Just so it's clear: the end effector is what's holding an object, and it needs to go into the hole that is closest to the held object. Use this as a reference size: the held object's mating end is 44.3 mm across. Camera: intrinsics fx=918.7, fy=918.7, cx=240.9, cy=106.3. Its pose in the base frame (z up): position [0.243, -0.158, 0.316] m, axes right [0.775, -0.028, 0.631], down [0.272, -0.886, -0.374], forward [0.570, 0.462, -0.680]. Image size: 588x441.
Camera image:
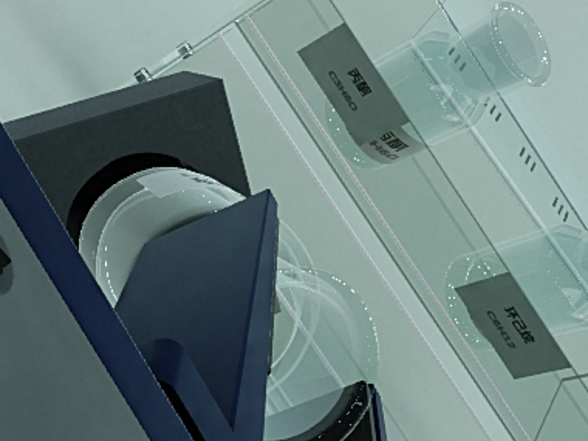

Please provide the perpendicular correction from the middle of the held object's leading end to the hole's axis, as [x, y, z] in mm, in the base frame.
[4.4, -2.6, -0.2]
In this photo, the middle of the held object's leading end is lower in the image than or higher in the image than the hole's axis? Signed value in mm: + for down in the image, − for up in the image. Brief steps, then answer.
Leading end at (160, 247), hole at (145, 231)
Gap along the axis ≈ 34.2 mm
Pushed straight in, it lands at (133, 220)
Its miss has a component of 12.2 px up in the image
Scale that way ≈ 3.31 px/mm
Offset = 12.2 / 3.31 = 3.7 mm
Answer: -3.7
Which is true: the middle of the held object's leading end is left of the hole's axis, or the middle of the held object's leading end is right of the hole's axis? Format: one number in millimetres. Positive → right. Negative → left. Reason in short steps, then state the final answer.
Leading end at (160, 247), hole at (145, 231)
Gap along the axis ≈ 34.2 mm
Pushed straight in, it lands at (133, 220)
Its miss has a component of 11.6 px left
Scale that way ≈ 3.32 px/mm
Offset = 11.6 / 3.32 = 3.5 mm
Answer: -3.5
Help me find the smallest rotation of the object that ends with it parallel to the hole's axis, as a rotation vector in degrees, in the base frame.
[0, 0, 0]
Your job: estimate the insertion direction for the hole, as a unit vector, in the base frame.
[0.26, 0.53, -0.81]
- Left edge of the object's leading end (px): (76, 254)
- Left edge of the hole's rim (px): (64, 237)
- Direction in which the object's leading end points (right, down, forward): [-0.32, -0.09, 0.94]
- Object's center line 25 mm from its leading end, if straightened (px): (186, 273)
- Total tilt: 0°
